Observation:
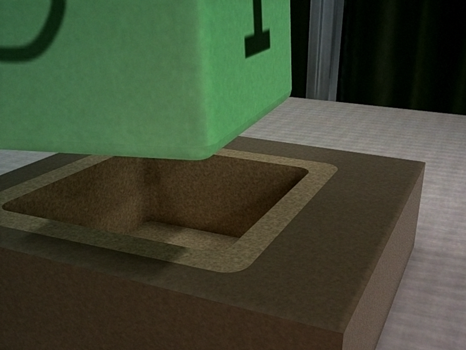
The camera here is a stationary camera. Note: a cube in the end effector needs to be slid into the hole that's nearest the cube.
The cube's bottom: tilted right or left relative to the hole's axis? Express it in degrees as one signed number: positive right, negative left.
3

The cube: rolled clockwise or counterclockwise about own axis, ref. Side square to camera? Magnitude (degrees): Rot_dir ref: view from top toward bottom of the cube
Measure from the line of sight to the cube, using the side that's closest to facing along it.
31° clockwise

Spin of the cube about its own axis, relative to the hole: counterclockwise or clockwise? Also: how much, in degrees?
4° counterclockwise

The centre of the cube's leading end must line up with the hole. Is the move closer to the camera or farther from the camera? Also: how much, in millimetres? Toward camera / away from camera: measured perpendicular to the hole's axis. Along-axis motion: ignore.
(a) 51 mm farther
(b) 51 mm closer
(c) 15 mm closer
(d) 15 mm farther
d

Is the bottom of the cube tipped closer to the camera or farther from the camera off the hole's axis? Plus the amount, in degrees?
1° closer

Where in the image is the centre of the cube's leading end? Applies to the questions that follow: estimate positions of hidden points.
(144, 121)

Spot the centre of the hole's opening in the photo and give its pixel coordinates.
(170, 186)

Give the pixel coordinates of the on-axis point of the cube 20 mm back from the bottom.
(136, 51)

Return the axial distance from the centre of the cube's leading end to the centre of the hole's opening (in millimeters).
26

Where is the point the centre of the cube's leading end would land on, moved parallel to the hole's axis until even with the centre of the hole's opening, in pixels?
(148, 204)
